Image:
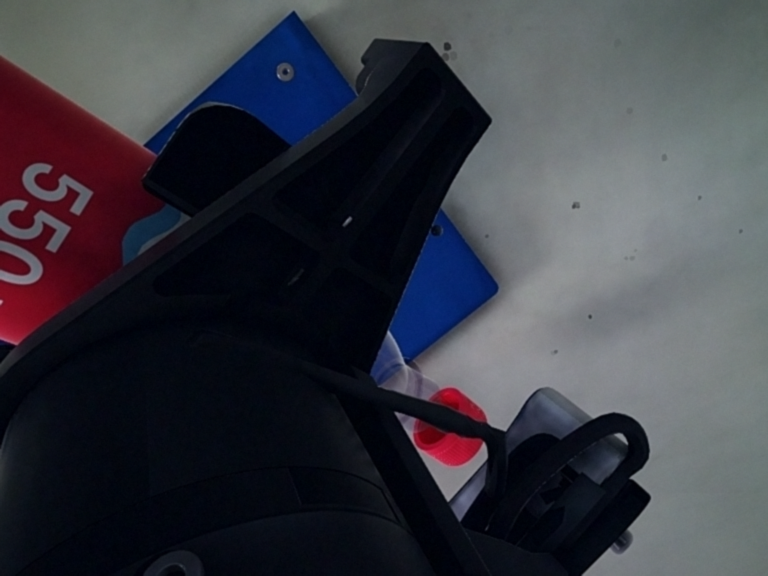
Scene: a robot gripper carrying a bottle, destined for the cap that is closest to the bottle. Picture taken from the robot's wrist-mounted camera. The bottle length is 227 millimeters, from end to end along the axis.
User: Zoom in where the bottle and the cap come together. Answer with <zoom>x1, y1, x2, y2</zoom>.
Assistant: <zoom>380, 360, 490, 470</zoom>
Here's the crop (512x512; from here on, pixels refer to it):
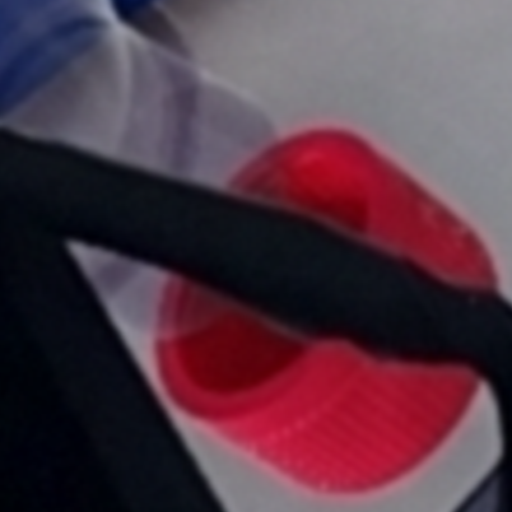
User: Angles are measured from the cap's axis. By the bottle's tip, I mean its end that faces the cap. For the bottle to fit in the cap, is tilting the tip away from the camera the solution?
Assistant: No
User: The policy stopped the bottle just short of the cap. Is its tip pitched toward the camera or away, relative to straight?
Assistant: Its tip is pitched away from the camera.
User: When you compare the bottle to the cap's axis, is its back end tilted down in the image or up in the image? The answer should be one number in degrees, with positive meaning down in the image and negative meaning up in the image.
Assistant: +6.9
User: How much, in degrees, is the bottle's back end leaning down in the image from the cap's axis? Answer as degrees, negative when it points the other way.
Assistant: +6.9
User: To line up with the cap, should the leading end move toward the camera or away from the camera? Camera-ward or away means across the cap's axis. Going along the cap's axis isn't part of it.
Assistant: toward
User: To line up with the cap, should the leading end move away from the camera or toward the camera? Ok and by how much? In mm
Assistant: toward, 1.7 mm
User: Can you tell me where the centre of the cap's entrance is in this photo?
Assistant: (268, 269)
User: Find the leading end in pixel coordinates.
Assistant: (183, 208)
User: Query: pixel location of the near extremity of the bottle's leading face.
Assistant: (265, 262)
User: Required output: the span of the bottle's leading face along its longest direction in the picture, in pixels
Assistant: 265 px
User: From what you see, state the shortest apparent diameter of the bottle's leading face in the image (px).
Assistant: 185 px
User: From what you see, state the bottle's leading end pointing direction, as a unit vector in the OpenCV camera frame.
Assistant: [0.69, 0.46, 0.56]
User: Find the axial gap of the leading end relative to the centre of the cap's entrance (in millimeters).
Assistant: 10.7 mm
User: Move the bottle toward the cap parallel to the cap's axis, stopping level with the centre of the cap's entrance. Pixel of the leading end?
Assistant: (260, 263)
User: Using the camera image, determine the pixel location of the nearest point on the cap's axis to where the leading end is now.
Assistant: (191, 213)
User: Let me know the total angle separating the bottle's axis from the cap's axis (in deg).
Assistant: 15.6°
